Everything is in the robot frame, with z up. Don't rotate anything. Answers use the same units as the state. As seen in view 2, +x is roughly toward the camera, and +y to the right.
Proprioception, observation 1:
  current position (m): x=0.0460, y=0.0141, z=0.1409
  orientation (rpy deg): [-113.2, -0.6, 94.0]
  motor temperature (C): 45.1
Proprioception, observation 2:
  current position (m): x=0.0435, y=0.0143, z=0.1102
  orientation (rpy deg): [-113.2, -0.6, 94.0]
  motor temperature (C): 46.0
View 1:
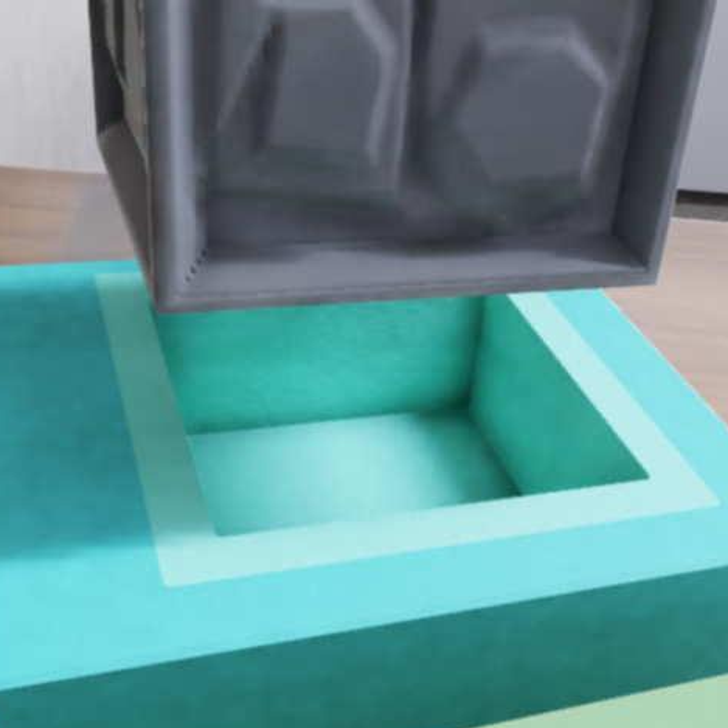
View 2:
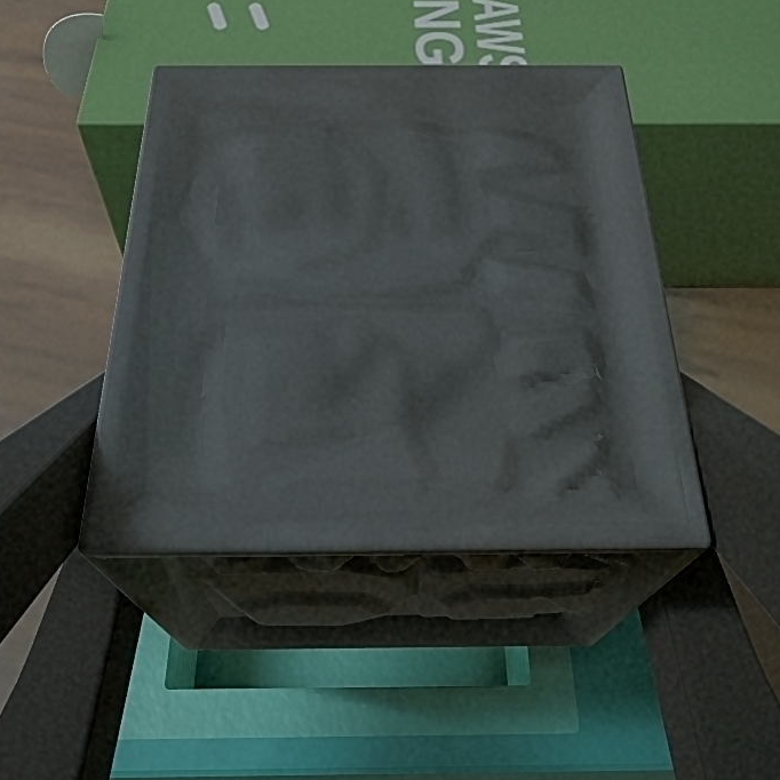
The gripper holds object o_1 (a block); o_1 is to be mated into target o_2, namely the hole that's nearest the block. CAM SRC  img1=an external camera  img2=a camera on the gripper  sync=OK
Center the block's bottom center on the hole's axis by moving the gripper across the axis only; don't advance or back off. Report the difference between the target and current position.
x=0.0000, y=-0.0058, z=0.0000
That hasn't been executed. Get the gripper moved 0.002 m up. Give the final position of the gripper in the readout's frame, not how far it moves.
x=0.0435, y=0.0143, z=0.1122
